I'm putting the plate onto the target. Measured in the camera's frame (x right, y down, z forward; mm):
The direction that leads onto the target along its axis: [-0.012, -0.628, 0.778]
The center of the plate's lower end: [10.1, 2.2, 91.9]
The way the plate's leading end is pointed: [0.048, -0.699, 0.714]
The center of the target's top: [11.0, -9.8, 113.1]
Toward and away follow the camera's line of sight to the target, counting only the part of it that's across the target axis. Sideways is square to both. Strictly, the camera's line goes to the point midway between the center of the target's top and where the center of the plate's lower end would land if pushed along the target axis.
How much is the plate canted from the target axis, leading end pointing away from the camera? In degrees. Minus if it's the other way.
-5
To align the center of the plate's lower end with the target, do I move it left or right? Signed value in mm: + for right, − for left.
0
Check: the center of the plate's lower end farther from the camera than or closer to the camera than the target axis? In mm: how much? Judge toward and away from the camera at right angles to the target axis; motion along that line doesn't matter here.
4 mm closer
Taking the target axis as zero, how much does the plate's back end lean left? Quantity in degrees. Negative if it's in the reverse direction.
4
